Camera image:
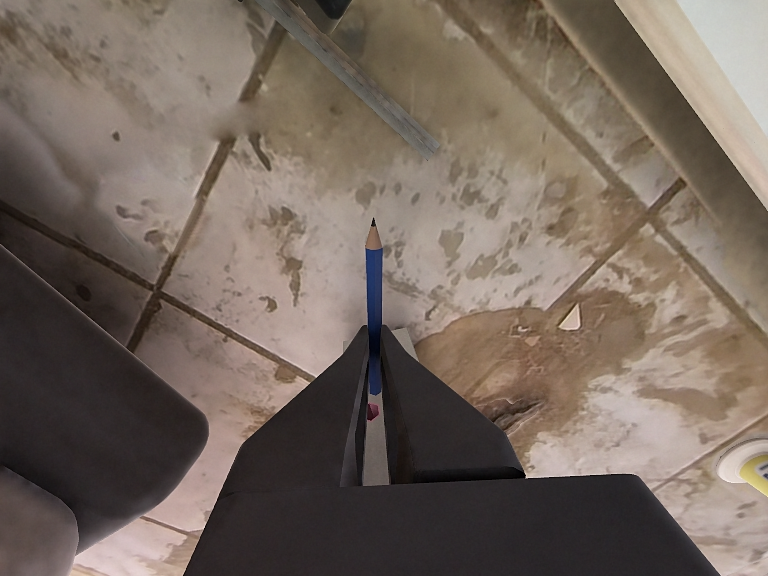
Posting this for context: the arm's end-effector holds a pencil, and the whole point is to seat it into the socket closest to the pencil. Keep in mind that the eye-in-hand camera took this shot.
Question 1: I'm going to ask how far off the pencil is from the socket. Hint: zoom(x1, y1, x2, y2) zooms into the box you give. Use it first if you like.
zoom(300, 320, 430, 450)
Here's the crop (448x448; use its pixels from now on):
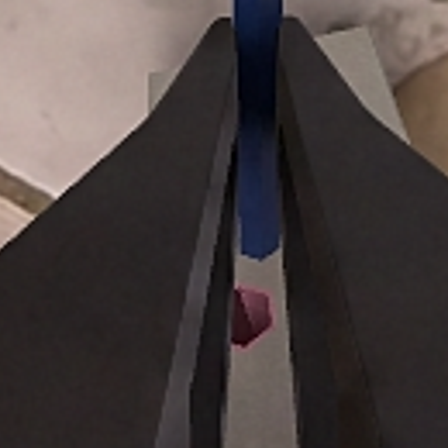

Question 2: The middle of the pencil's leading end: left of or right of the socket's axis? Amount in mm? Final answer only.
right, 7 mm

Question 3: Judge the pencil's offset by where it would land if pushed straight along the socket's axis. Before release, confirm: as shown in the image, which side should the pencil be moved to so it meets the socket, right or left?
Left

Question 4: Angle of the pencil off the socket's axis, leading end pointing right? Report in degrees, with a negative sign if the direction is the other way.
-10.0

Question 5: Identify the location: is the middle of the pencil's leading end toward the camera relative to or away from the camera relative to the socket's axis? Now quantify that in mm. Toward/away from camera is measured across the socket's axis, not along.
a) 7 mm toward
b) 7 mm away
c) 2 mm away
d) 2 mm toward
a

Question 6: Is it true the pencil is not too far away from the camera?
Yes

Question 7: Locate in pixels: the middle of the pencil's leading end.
(258, 241)

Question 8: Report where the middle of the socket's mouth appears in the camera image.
(241, 316)

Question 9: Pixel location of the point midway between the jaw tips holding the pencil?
(256, 50)

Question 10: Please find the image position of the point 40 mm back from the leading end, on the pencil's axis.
(256, 51)

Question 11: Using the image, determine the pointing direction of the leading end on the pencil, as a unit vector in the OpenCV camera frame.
[-0.01, 0.87, 0.50]

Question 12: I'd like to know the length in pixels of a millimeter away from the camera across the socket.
5.1

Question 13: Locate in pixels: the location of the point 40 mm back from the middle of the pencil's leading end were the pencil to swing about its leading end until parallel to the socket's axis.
(208, 65)

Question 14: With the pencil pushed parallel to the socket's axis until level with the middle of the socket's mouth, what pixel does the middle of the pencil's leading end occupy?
(285, 335)

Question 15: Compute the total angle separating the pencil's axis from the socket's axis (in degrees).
10.0 deg
